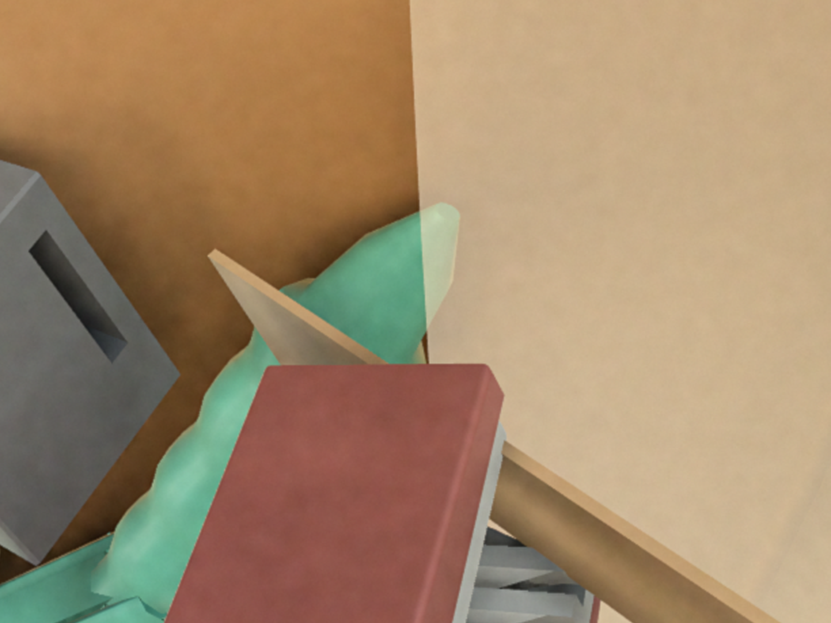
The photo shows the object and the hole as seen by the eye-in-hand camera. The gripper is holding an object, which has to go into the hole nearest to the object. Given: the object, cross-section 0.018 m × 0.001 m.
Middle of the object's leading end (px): (250, 311)
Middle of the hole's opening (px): (80, 298)
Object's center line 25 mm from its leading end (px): (417, 427)
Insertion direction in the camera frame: [-0.70, -0.20, 0.69]
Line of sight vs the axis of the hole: 46°
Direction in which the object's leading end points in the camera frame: [-0.52, -0.33, 0.79]
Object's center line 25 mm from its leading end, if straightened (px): (462, 386)
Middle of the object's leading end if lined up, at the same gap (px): (233, 358)
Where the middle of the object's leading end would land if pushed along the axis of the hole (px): (96, 256)
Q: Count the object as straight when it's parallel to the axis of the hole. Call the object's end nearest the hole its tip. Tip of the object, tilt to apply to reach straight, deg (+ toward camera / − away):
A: 9°
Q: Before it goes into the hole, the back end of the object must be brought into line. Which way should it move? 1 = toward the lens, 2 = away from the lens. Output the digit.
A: 2
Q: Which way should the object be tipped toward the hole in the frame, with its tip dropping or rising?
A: dropping
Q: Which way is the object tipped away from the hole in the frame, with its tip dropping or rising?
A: rising
